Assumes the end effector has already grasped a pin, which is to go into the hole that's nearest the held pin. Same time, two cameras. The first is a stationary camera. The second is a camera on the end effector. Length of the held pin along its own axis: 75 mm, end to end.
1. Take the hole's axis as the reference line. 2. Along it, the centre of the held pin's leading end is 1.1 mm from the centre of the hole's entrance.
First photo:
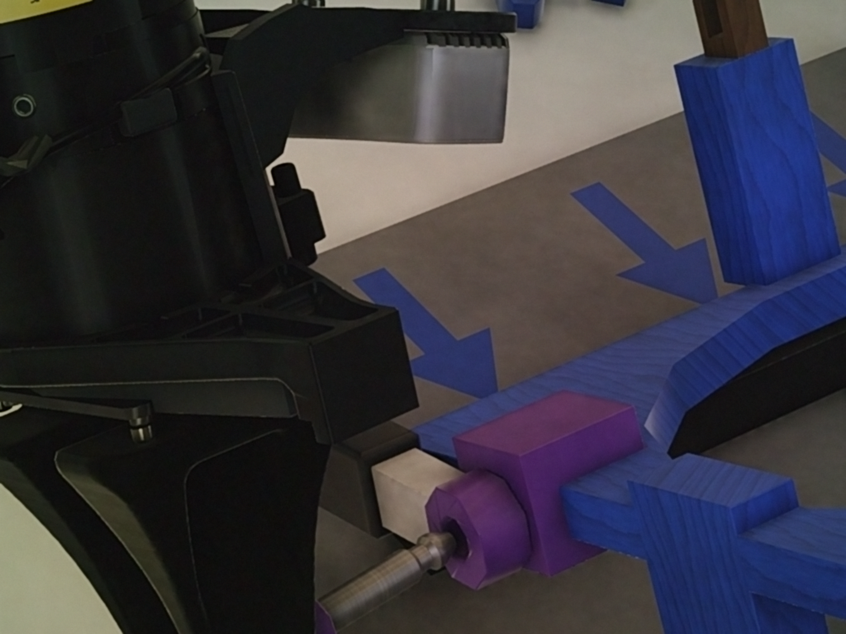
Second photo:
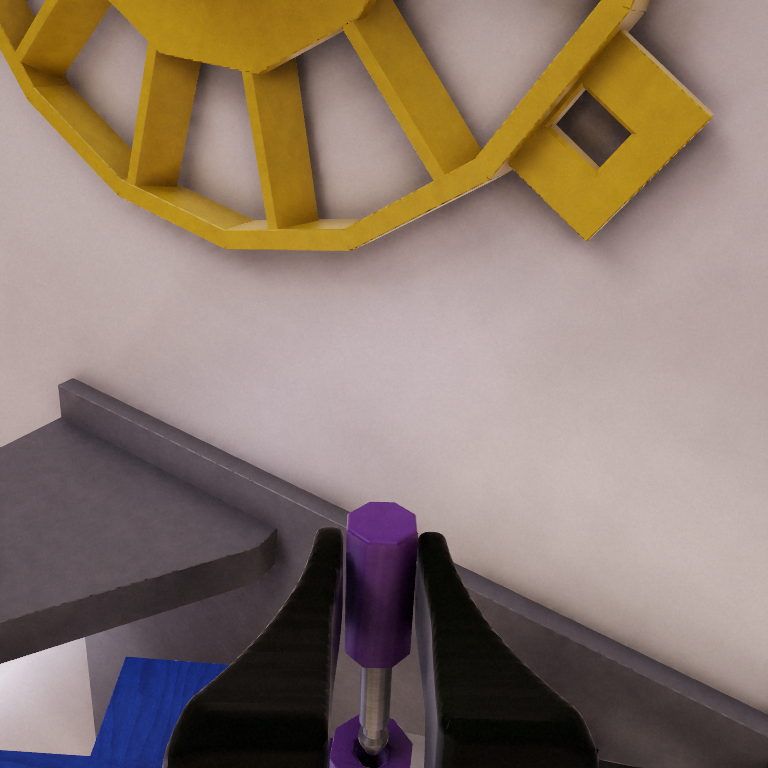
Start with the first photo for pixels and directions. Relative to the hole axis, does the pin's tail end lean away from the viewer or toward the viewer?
Toward
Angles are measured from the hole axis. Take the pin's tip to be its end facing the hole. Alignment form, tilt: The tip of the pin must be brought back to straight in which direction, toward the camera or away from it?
The tip must be brought back 4° toward the camera.
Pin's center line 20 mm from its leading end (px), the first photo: (379, 583)
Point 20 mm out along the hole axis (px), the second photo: (381, 702)
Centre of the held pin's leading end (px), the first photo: (450, 539)
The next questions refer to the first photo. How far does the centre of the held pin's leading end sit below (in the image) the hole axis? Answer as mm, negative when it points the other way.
-0.2
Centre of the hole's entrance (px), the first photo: (455, 538)
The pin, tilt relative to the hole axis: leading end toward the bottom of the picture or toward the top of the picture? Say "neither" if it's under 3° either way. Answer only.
Up
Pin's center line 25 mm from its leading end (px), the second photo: (375, 682)
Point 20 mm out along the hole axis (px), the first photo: (377, 576)
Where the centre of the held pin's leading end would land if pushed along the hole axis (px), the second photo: (372, 751)
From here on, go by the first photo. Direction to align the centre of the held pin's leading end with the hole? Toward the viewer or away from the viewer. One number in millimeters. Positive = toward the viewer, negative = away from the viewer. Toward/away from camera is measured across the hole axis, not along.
0.0
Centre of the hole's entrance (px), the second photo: (372, 751)
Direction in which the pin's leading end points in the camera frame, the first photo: [0.75, -0.42, 0.50]
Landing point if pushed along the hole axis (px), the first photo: (454, 537)
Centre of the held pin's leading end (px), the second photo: (372, 749)
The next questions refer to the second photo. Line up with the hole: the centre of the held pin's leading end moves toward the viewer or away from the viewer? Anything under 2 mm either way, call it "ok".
ok
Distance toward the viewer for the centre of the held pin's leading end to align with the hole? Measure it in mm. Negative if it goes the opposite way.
-0.1
